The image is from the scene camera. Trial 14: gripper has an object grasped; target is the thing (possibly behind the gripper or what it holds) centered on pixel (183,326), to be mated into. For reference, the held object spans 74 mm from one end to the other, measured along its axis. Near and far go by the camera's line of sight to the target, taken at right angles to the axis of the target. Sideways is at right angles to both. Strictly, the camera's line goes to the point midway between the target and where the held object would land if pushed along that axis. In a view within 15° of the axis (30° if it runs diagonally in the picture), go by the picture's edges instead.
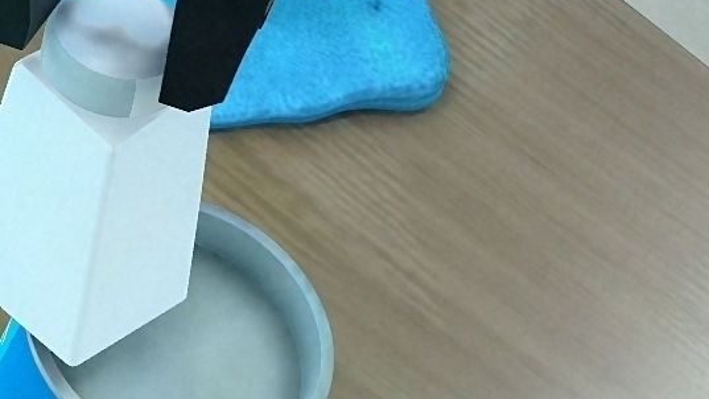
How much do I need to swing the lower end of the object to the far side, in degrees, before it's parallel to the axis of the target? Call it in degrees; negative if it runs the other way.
2

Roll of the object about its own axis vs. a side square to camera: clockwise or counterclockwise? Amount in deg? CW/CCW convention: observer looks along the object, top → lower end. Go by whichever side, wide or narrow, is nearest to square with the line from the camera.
Clockwise, 36°

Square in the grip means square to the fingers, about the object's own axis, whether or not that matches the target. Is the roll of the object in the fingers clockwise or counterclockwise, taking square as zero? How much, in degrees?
Clockwise, 25°

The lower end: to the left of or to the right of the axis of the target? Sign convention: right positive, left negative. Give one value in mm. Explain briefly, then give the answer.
Lower end at (66, 278), target at (183, 326)
Gap along the axis ≈ 5.1 mm
Pushed straight in, it lands at (59, 292)
Its miss has a component of 124.6 px left
Scale that way ≈ 4.91 px/mm
Offset = 124.6 / 4.91 = 25.4 mm
Answer: -25.4
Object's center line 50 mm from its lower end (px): (108, 108)
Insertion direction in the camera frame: [-0.40, 0.57, 0.72]
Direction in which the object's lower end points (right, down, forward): [-0.26, 0.67, 0.69]
